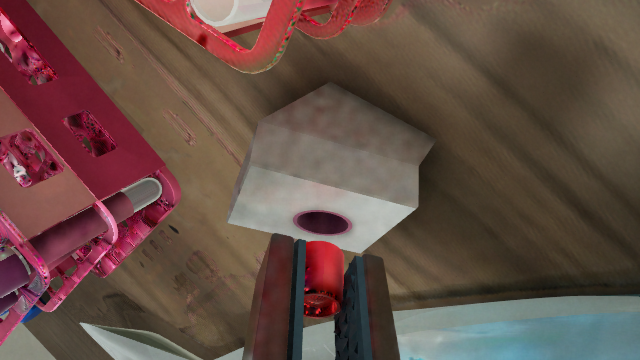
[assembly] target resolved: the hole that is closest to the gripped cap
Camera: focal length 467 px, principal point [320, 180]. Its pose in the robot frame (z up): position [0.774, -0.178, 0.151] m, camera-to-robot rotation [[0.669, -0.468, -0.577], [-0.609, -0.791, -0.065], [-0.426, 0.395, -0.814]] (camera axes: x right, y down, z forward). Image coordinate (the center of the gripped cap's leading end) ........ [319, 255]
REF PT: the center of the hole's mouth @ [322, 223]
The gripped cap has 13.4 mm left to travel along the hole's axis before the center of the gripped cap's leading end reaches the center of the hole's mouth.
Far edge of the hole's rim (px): [321, 233]
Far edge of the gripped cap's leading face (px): [317, 269]
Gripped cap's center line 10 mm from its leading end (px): [317, 285]
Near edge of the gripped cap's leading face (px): [320, 240]
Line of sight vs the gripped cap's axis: 55°
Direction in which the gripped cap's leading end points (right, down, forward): [0.05, -0.71, 0.70]
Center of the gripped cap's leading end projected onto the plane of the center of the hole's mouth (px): [323, 213]

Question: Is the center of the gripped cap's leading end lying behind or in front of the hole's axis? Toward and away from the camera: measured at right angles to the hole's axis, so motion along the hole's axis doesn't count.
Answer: In front

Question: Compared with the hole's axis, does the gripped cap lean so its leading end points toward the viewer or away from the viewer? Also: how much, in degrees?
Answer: 15° away

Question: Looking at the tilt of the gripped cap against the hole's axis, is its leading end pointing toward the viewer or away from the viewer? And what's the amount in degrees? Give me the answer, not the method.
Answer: 15° away

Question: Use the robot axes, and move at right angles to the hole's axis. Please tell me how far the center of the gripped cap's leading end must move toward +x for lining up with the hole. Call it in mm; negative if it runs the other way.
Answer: -6

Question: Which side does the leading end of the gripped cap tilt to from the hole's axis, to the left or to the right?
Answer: Left

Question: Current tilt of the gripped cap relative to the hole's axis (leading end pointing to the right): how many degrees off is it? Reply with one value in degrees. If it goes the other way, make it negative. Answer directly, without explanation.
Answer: -3

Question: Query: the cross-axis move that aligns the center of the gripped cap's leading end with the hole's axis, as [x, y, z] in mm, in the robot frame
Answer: [-5.7, -3.1, -3.6]

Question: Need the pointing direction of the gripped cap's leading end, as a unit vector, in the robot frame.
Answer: [-0.04, 0.49, -0.87]
